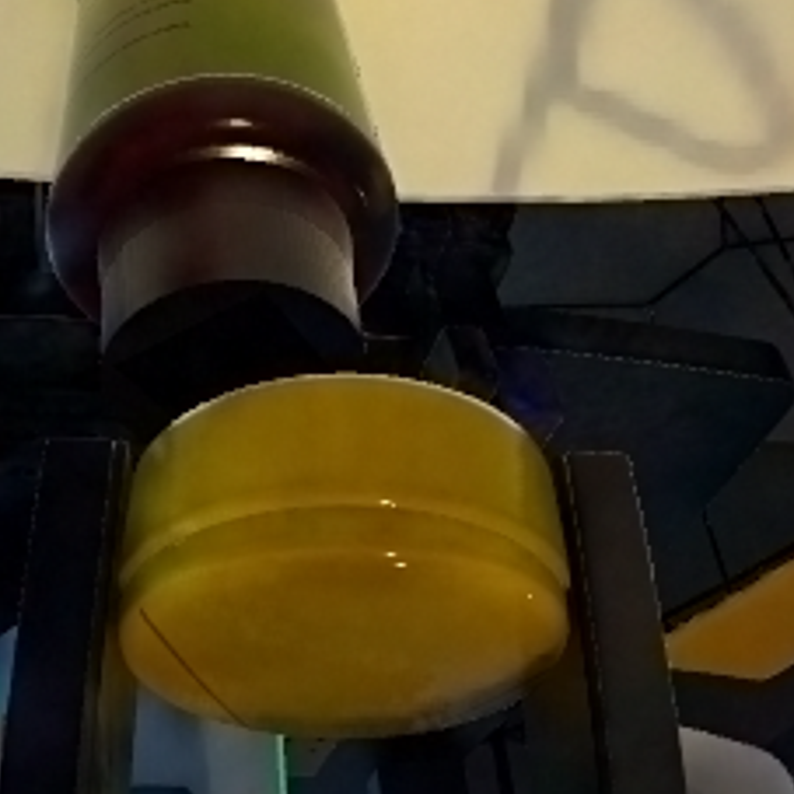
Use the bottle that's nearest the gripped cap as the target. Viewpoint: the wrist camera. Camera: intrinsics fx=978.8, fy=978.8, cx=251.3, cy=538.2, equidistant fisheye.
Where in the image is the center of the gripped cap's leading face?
(342, 511)
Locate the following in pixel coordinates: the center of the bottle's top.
(234, 377)
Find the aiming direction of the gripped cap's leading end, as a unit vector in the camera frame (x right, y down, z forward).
[0.04, -0.86, 0.51]
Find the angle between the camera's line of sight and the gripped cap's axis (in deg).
57°
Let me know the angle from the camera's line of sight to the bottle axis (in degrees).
48°
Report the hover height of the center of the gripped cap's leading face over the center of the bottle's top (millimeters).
28.7 mm
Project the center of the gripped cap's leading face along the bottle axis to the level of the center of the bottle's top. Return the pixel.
(310, 299)
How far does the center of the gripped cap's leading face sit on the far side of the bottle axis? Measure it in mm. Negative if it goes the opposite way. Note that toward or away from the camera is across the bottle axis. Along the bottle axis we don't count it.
-11.8
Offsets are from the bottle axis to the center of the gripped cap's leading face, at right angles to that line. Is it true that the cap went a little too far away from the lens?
No
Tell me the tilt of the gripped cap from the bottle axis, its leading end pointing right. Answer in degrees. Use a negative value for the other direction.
+6
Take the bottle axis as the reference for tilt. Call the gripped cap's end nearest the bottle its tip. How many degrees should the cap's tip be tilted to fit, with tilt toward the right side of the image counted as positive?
-6°
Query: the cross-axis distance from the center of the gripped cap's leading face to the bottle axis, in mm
15.5 mm
